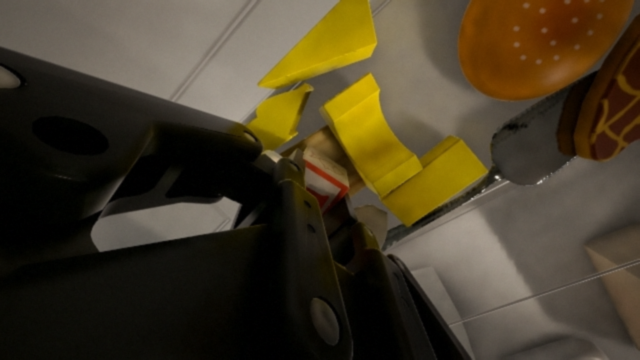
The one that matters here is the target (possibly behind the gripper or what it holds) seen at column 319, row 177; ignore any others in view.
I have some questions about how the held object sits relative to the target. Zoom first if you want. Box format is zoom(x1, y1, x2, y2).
zoom(220, 60, 410, 250)
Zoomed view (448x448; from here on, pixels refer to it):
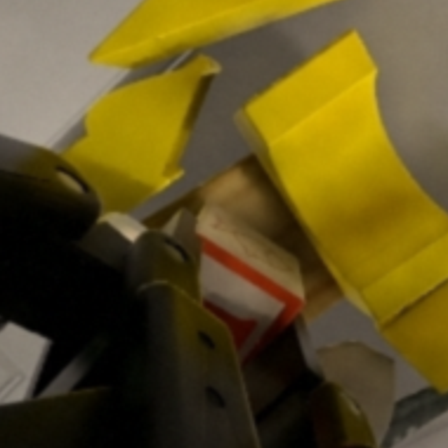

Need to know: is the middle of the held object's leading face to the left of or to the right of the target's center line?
Left

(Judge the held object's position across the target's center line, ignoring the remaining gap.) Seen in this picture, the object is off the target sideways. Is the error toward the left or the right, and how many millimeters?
Toward the left, 2.9 mm

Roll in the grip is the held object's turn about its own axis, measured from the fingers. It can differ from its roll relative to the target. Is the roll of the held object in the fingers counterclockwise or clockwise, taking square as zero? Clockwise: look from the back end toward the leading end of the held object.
Counterclockwise

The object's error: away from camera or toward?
Toward the camera.

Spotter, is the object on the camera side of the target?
Yes

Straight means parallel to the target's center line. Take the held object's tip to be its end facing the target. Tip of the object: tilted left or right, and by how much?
Left by 4°

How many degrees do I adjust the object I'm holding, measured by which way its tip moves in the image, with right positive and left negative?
4°
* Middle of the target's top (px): (233, 276)
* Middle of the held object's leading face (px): (225, 270)
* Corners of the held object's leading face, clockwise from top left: (207, 198), (299, 258), (240, 335), (153, 282)
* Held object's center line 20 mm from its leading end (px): (219, 298)
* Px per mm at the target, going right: 3.4
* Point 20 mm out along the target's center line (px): (224, 303)
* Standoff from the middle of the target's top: 0.30 cm
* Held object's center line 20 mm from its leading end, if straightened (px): (214, 297)
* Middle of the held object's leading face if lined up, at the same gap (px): (232, 280)
